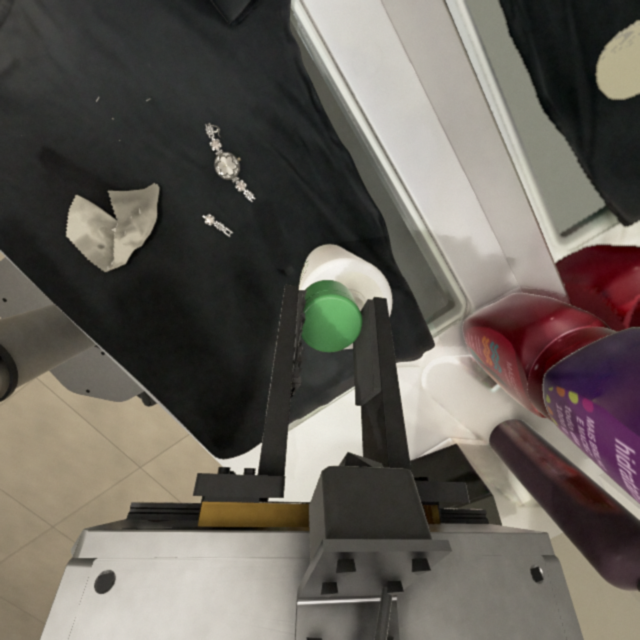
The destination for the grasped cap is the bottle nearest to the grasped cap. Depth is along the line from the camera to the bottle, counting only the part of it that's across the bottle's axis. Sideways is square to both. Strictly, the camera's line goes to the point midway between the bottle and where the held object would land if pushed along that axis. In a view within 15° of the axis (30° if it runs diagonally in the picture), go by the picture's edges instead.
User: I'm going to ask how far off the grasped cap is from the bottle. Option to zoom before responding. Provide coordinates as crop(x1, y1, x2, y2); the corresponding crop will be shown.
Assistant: crop(240, 230, 390, 380)
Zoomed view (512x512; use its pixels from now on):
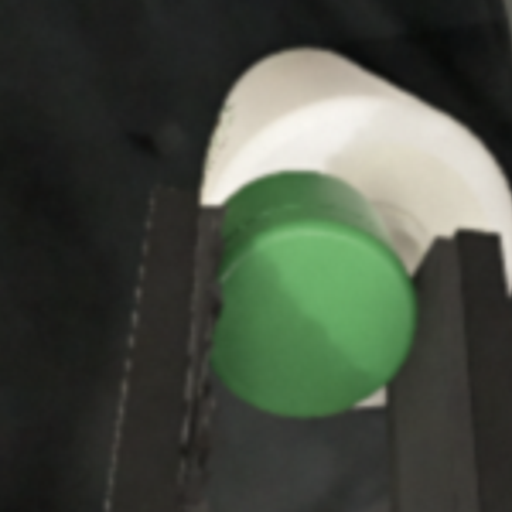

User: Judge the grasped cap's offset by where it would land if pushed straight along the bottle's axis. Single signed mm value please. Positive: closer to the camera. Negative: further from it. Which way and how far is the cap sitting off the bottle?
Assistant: 14

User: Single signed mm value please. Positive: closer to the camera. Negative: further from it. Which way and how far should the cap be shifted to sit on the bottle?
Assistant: -14

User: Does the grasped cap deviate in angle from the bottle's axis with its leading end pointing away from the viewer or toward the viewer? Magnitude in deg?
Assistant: Toward, 8.0°

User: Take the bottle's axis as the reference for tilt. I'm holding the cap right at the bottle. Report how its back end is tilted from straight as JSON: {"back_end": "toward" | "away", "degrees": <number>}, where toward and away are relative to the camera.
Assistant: {"back_end": "away", "degrees": 8.0}

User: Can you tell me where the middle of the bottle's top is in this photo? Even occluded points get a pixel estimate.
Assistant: (374, 282)

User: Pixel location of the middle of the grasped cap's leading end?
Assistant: (294, 260)

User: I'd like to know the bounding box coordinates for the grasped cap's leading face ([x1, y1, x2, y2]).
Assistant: [198, 168, 388, 345]

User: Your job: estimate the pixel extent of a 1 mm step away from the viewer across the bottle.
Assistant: 5.1

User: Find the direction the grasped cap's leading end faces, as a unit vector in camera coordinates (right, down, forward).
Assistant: [-0.07, -0.42, 0.90]

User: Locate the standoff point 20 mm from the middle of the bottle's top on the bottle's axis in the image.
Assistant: (392, 313)

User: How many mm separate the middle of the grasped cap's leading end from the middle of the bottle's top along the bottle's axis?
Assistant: 17 mm

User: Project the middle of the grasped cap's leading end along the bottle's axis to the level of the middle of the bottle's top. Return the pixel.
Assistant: (287, 238)
